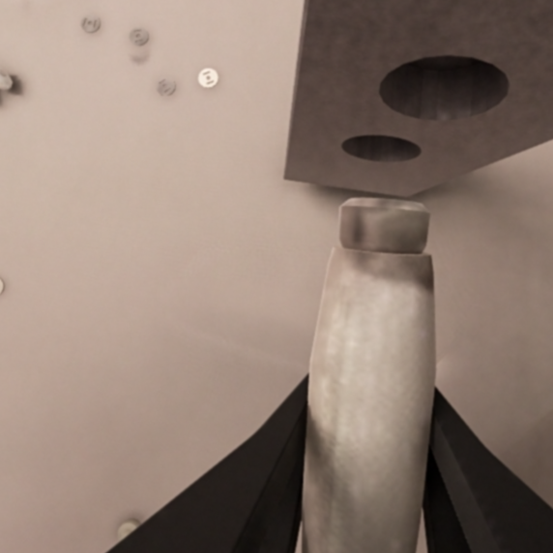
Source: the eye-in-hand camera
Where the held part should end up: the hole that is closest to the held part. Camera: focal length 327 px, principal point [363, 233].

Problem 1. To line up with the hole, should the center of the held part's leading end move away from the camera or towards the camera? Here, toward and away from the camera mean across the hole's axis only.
Towards

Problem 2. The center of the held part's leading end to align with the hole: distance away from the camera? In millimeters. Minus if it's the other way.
-5.3

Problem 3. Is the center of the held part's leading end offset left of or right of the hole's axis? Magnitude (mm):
11.3 mm left

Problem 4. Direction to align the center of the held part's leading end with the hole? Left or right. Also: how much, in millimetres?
11.3 mm right

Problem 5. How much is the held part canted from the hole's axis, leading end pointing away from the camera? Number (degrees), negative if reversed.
-5

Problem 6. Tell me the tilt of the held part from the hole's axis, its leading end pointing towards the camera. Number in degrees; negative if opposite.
5

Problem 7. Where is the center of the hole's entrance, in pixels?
[441, 94]

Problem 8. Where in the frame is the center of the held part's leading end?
[385, 202]

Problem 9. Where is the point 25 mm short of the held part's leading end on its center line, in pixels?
[377, 301]

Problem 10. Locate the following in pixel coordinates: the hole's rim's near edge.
[450, 55]

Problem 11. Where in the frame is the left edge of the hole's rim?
[378, 92]

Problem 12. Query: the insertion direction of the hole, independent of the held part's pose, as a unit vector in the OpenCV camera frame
[0.09, -0.99, 0.07]

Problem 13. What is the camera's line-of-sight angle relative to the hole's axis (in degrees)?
63

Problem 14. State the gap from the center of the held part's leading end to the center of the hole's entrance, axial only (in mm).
25.5

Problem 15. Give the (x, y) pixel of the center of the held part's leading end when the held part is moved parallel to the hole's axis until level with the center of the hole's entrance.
[393, 103]
